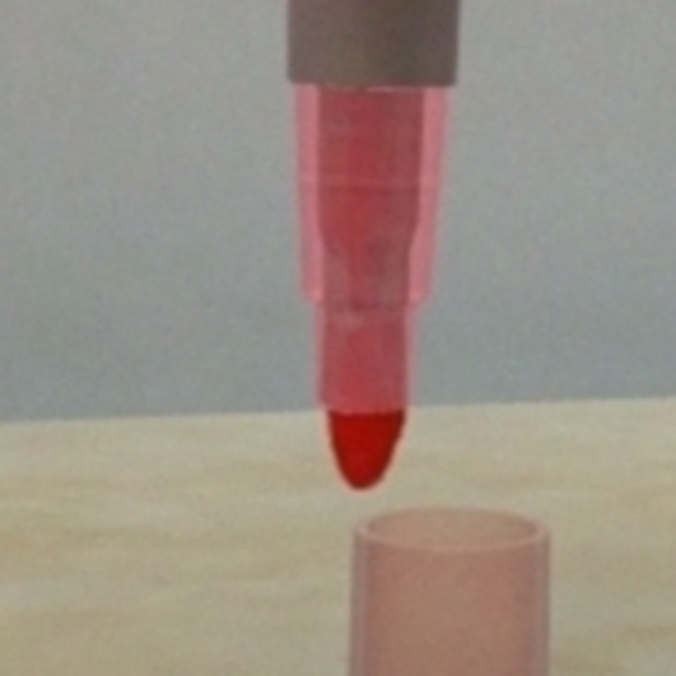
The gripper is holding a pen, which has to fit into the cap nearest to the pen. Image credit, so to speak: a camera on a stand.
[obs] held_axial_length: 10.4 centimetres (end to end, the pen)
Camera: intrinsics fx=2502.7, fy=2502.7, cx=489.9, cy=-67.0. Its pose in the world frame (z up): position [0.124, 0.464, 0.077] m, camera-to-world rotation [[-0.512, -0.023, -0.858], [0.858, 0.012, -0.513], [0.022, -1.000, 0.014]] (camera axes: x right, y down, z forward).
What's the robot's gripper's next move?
Shift the pen 0.0059 m to the right and 0.0022 m toward the viewer. Then slide it straight in.

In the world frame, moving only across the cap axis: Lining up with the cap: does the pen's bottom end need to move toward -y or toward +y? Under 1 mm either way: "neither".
+y

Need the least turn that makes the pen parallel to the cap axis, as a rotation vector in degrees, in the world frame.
[0, 0, 0]

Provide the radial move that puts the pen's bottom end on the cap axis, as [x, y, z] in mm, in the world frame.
[-1.3, 6.1, 0.0]

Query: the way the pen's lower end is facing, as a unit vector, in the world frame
[0.00, -0.01, -1.00]
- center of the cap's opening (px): (452, 526)
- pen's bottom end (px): (360, 491)
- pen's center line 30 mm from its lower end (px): (373, 25)
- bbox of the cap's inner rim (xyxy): [367, 508, 537, 546]
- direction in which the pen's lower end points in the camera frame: [-0.03, 1.00, -0.01]
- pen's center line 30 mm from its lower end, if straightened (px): (371, 25)
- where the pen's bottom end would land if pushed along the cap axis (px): (360, 517)
